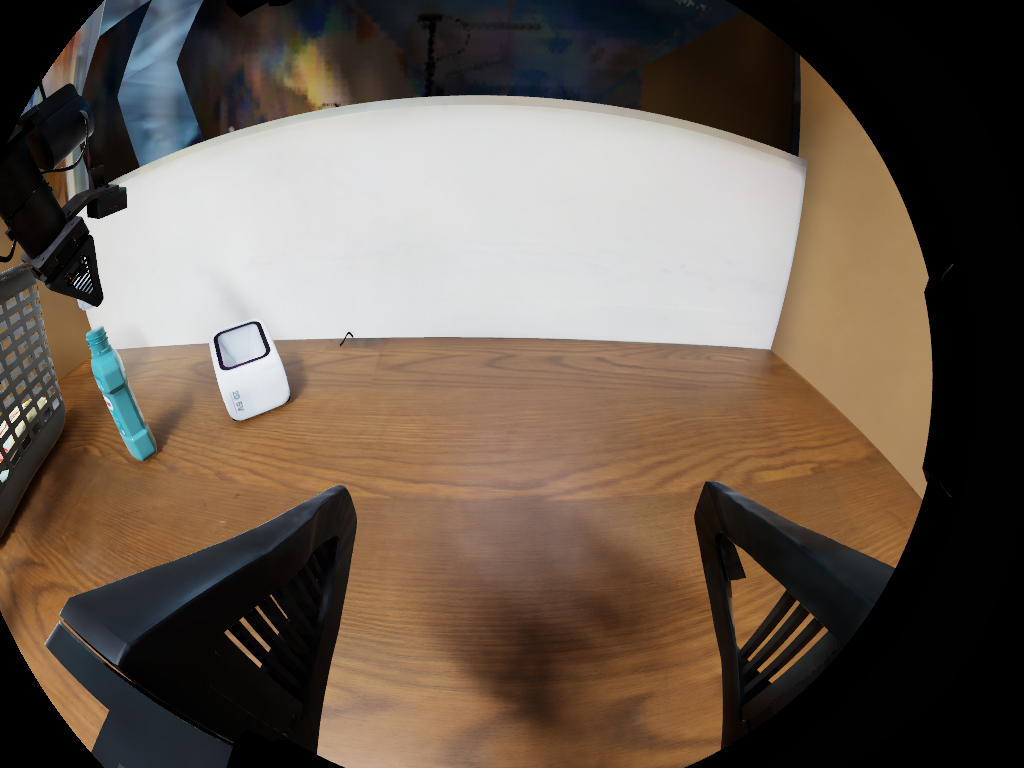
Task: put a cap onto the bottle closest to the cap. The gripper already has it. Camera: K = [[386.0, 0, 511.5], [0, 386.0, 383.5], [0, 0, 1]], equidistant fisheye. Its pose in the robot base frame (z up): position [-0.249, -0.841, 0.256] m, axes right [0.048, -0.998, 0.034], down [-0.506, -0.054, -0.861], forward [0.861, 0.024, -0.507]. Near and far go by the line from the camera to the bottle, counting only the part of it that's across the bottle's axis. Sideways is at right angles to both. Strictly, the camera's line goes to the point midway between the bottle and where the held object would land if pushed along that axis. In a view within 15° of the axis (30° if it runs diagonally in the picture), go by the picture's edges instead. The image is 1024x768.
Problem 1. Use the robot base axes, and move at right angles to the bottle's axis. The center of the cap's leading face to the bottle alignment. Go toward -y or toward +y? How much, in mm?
Unclear from this view: somewhere between 9 mm -y and 4 mm +y. A closer look or another angle would help.
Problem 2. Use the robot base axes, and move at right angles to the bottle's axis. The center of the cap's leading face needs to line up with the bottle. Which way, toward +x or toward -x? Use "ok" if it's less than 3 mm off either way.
-x
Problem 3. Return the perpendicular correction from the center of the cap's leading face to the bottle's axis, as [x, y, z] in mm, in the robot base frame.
[-6.4, 1.4, 0.0]
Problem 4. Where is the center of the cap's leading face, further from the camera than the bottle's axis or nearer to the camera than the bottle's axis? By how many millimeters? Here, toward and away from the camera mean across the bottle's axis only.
Hard to tell from this view: probably between 24 mm nearer and 5 mm further. A closer look or another angle would help.
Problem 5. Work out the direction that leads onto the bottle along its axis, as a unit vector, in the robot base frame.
[0.00, 0.00, -1.00]
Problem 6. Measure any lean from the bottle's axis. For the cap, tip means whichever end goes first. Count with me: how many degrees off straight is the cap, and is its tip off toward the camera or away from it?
14 degrees, away from the camera.
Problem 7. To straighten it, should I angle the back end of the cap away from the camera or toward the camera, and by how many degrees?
Away from the camera, 14 degrees
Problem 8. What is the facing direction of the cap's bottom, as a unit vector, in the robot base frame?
[0.12, 0.21, -0.97]
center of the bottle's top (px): [94, 329]
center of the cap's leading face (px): [91, 303]
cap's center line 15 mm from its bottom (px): [88, 291]
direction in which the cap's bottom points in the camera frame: [-0.24, 0.76, 0.60]
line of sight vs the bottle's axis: 80°
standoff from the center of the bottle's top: 30 mm
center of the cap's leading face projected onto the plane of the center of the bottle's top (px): [98, 327]
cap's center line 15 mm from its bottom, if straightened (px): [88, 290]
